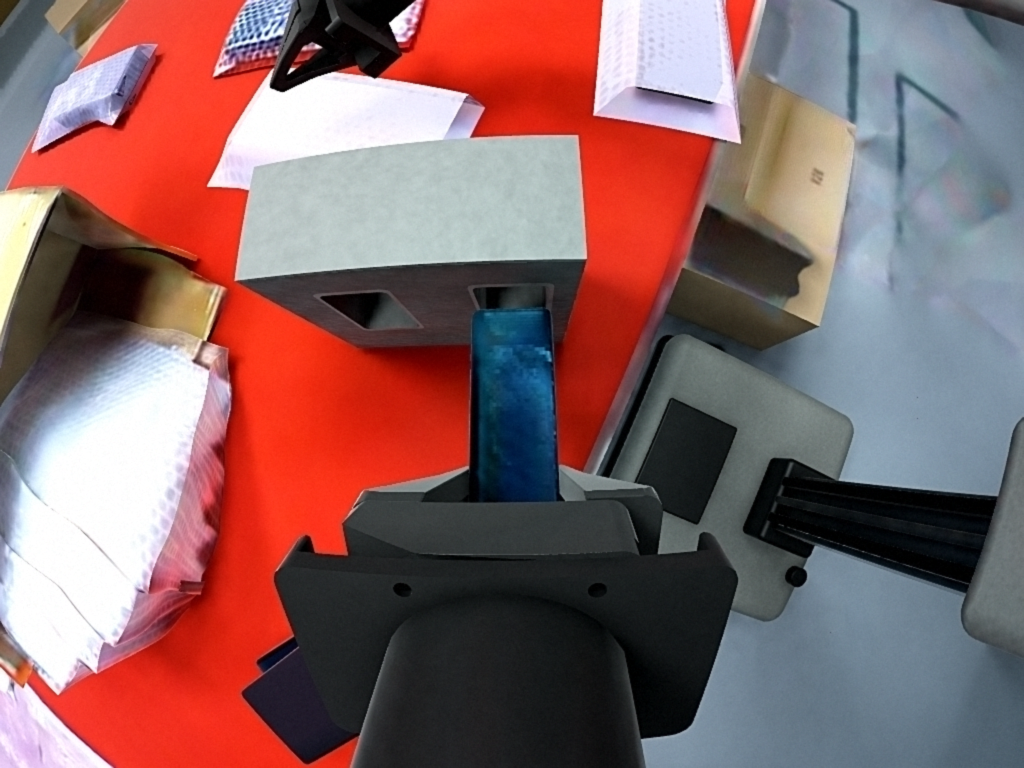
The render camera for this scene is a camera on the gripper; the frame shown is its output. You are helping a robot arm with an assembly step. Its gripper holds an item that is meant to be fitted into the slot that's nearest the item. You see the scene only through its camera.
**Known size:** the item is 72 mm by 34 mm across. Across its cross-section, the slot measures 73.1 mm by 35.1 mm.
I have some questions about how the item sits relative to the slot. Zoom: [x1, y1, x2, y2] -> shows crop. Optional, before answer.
[340, 120, 730, 510]
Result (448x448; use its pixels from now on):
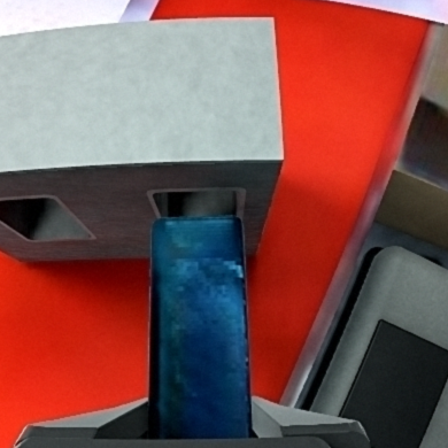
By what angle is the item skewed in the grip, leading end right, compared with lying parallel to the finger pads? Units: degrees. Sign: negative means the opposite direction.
0
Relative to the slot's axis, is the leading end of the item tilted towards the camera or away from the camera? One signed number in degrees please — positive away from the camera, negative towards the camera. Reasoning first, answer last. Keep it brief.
If it were straight, the item would be seen about 79° from end-on
It's seen about 64° from end-on
Its rear end leans 79 - 64 = 15° towards the camera, so its leading end points away from the camera
=> 15
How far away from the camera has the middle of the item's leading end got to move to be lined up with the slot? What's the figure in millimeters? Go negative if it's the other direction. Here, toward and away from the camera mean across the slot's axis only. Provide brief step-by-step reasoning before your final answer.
Leading end at (200, 255), slot at (199, 216)
Gap along the axis ≈ 20.6 mm
Pushed straight in, it lands at (200, 208)
Its miss has a component of 7.8 px towards the camera
Scale that way ≈ 0.61 px/mm
Offset = 7.8 / 0.61 = 12.8 mm
=> 12.8
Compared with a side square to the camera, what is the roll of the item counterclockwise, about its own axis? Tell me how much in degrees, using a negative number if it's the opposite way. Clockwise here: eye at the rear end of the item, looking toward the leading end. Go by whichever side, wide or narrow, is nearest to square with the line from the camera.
2
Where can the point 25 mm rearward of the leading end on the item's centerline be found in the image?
(201, 310)
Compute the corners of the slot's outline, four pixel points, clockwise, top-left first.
(151, 192), (241, 190), (236, 234), (168, 235)
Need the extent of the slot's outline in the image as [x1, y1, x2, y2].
[151, 190, 241, 235]
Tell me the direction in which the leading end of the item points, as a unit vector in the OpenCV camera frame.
[-0.01, -0.93, 0.36]
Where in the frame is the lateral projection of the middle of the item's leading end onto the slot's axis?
(200, 260)
